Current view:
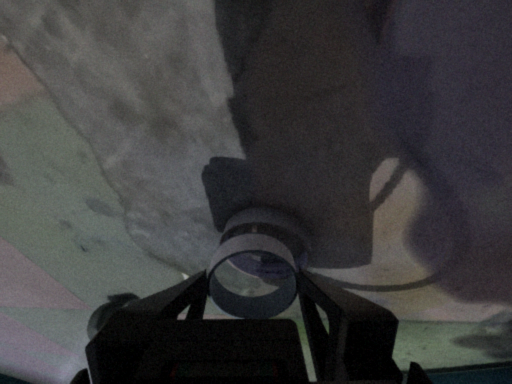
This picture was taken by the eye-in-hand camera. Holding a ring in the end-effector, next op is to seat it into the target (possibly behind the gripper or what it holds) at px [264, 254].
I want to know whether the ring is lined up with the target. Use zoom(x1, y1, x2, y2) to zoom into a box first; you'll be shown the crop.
zoom(140, 160, 310, 330)
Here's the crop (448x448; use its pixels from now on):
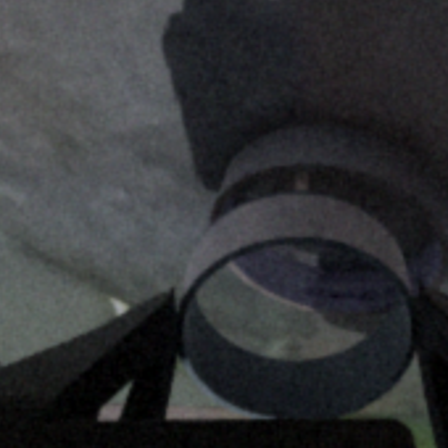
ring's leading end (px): (296, 283)
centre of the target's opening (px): (327, 249)
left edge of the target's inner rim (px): (217, 226)
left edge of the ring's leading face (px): (187, 271)
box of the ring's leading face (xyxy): [187, 190, 405, 364]
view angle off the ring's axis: 40.6°
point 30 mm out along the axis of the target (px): (310, 343)
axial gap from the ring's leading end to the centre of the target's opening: 16.6 mm
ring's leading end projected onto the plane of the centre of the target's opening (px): (306, 234)

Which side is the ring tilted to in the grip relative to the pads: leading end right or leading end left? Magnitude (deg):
left, 0.1°

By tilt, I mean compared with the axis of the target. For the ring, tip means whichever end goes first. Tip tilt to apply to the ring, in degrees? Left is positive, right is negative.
-9.2°

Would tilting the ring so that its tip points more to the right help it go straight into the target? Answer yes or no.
yes

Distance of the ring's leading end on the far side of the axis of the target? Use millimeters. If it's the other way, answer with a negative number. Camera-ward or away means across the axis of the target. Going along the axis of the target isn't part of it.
-5.2

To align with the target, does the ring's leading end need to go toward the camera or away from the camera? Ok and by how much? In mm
away, 5.2 mm

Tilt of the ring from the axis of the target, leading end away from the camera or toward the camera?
away

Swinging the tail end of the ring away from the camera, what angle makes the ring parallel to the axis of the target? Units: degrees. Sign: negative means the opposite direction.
18.0
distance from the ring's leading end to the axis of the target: 8.5 mm
